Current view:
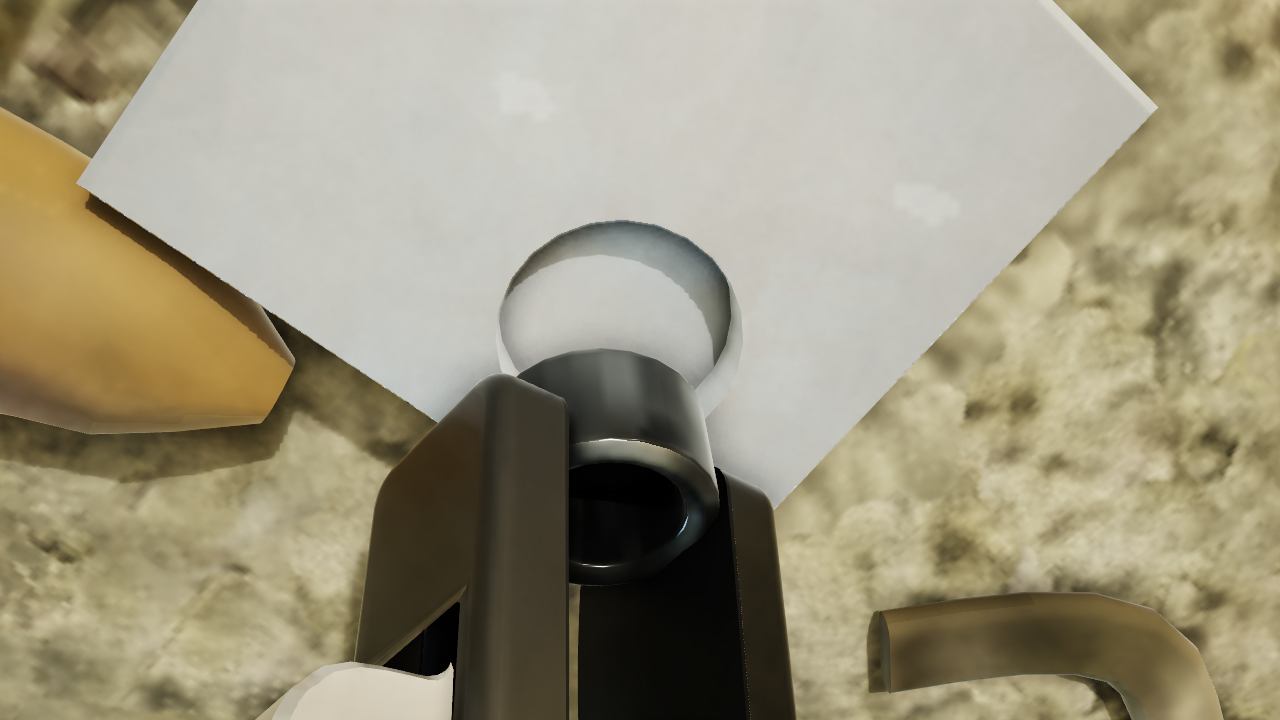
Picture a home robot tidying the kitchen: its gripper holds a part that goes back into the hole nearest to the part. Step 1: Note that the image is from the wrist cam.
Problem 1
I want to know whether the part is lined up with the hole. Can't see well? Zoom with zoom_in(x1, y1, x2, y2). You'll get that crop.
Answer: zoom_in(300, 150, 800, 650)
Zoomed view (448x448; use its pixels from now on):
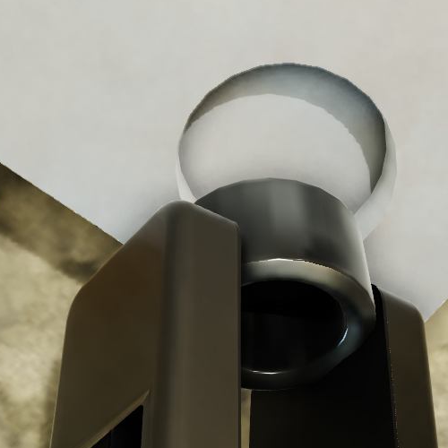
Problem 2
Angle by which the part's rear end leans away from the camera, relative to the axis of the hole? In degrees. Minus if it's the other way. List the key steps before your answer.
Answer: If it were straight, the part would be seen about 26° from end-on
It's seen about 46° from end-on
Its rear end leans 46 - 26 = 20° away from the camera, so its leading end points toward the camera
=> 20
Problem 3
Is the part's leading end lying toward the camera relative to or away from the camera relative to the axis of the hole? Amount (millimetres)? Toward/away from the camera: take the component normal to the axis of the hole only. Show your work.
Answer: Leading end at (266, 245), hole at (287, 170)
Gap along the axis ≈ 5.5 mm
Pushed straight in, it lands at (263, 223)
Its miss has a component of 48.4 px away from the camera
Scale that way ≈ 8.44 px/mm
Offset = 48.4 / 8.44 = 5.7 mm
=> Away, 5.7 mm
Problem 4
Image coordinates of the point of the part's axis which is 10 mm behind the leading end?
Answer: (274, 319)
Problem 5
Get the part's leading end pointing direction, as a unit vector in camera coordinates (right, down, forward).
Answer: [-0.10, -0.68, 0.73]
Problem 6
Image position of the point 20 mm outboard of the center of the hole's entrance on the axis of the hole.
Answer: (304, 254)
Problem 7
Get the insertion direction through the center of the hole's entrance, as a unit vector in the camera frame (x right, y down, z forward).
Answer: [-0.09, -0.39, 0.92]
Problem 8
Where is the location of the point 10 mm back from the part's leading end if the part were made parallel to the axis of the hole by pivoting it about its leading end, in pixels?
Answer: (272, 291)
